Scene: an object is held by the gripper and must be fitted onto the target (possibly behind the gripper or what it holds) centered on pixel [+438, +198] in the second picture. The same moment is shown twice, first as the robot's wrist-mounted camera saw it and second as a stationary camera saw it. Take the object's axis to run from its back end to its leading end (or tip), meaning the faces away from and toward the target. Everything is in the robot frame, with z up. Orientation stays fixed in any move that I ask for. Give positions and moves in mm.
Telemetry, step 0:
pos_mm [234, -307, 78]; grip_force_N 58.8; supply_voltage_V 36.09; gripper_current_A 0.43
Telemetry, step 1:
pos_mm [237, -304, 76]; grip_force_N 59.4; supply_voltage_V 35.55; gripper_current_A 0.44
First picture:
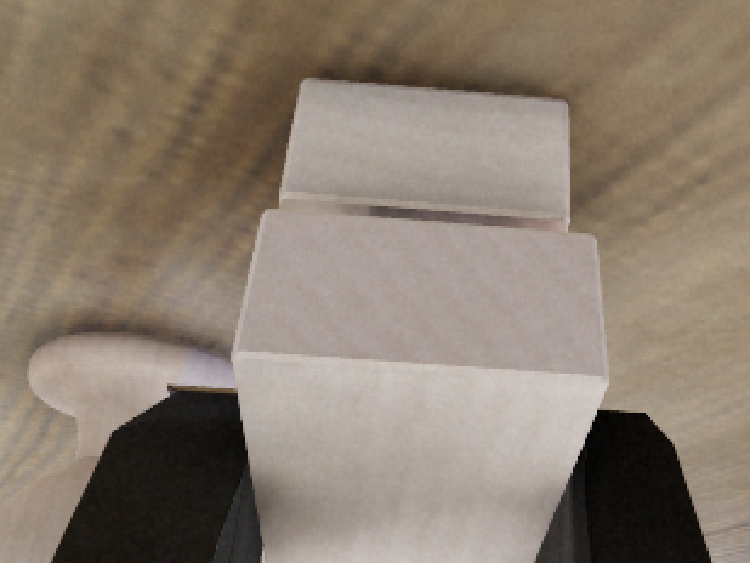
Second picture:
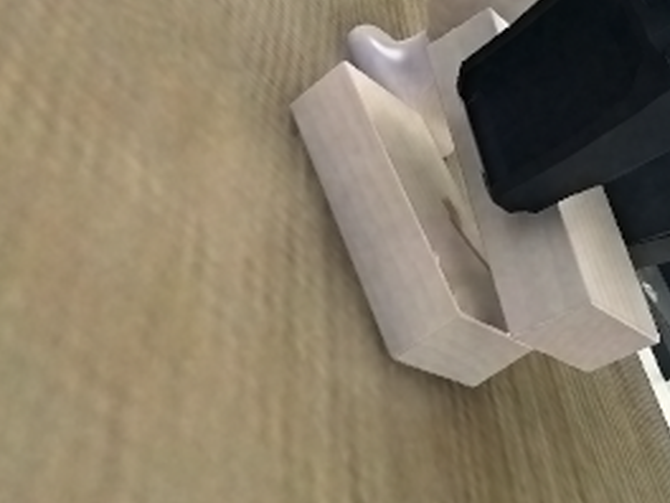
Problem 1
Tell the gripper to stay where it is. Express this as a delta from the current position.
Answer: [0, 0, 0]

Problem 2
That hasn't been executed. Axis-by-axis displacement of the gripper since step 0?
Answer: [3, 3, -2]
